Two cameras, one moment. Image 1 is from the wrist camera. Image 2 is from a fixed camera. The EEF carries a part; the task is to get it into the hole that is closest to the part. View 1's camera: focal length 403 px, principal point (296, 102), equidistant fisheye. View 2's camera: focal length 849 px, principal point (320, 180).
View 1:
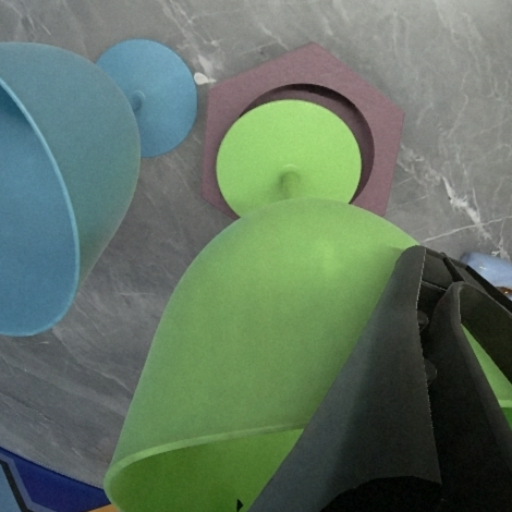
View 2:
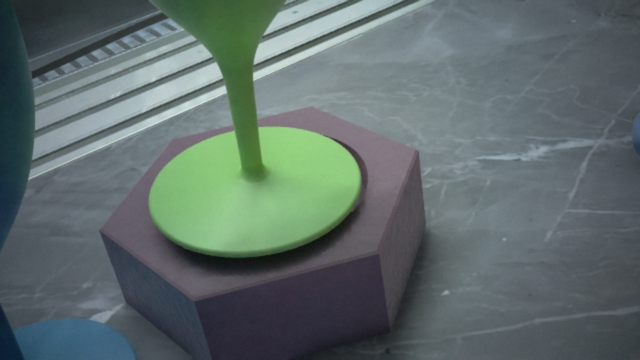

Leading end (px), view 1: (289, 170)
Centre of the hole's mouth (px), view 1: (301, 157)
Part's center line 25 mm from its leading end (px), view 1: (291, 191)
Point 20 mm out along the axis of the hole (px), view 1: (304, 169)
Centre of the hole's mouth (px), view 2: (261, 188)
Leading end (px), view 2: (255, 188)
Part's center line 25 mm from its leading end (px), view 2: (246, 128)
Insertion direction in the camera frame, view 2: [0.15, 0.82, 0.56]
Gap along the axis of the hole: 5.9 mm
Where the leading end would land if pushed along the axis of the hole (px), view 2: (258, 201)
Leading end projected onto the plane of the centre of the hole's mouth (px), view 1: (288, 166)

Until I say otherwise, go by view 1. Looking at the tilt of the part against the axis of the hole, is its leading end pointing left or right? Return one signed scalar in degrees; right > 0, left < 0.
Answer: -1

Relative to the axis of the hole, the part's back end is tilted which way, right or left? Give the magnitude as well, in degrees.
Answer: 1° right

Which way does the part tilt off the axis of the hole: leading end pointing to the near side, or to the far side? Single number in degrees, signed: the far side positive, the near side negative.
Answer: -4

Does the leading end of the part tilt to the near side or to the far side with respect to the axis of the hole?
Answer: Near side

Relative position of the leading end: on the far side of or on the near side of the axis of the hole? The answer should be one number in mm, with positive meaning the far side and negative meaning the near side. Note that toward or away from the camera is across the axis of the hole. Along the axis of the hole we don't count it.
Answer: 4.1

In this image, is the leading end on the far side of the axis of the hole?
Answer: Yes

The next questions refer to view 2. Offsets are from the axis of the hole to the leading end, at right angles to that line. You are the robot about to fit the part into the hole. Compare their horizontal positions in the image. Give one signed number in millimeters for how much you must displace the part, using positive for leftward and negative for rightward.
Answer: -2.1 mm

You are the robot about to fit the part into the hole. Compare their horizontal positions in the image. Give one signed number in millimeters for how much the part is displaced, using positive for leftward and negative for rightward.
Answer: +2.1 mm

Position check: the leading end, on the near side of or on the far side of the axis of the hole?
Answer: Near side

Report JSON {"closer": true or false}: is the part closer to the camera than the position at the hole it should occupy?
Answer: {"closer": true}
